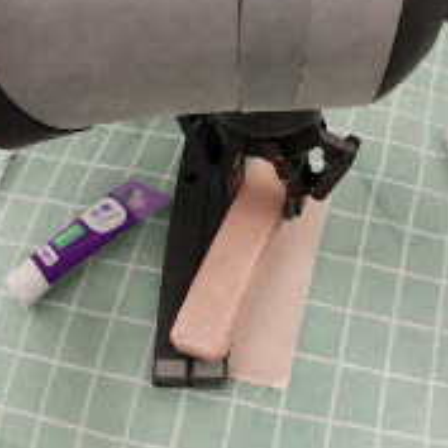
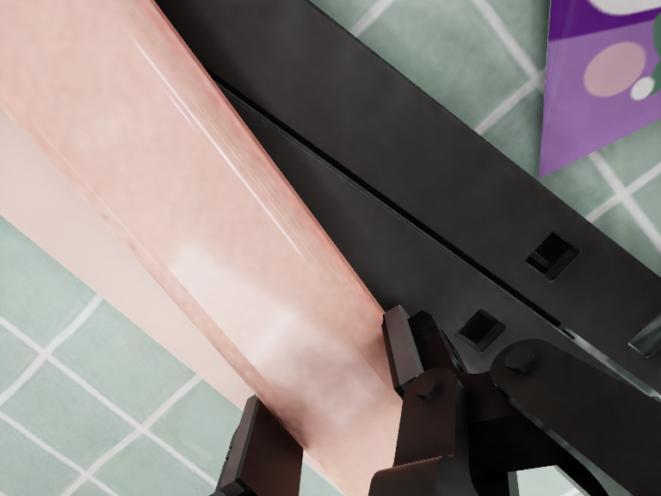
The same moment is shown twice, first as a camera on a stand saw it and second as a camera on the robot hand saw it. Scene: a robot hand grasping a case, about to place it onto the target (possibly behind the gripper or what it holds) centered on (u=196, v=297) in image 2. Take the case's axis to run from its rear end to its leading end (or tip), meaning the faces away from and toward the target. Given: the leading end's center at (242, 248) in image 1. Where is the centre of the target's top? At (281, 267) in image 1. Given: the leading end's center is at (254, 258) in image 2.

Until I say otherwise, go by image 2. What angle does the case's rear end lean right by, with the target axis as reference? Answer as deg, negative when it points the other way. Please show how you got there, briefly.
Leading end at (254, 258)
10 mm back along its center line: (247, 270)
If it were straight, that would be at (247, 271)
The difference has a component of 0.3 px right
At about 3.55 px/mm, that's 0.3 / 3.55 = 0.1 mm
Its rear end leans asin(0.1 / 10) = 1° that way, so its leading end points left
Answer: +1

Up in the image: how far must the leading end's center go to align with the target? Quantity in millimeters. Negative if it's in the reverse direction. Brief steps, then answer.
Leading end at (254, 258), target at (196, 297)
Gap along the axis ≈ 17.2 mm
Pushed straight on, it lands at (264, 240)
Its miss has a component of 58.5 px up in the image
Scale that way ≈ 2.66 px/mm
Offset = 58.5 / 2.66 = 22.0 mm
Answer: -22.0

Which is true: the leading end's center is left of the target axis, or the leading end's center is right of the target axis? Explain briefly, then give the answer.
Leading end at (254, 258), target at (196, 297)
Gap along the axis ≈ 17.2 mm
Pushed straight on, it lands at (264, 240)
Its miss has a component of 73.5 px right
Scale that way ≈ 2.84 px/mm
Offset = 73.5 / 2.84 = 25.9 mm
Answer: right

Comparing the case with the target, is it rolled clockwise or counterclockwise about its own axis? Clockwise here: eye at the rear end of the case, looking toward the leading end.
clockwise

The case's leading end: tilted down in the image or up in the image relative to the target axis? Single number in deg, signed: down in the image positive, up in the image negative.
+2

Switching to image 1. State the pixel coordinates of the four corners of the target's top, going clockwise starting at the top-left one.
(280, 168), (332, 179), (286, 390), (222, 378)

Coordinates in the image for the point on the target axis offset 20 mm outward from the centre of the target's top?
(282, 256)

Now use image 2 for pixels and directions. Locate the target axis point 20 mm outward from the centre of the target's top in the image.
(175, 325)

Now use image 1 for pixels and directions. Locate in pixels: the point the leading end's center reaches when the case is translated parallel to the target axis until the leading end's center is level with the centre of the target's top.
(243, 257)
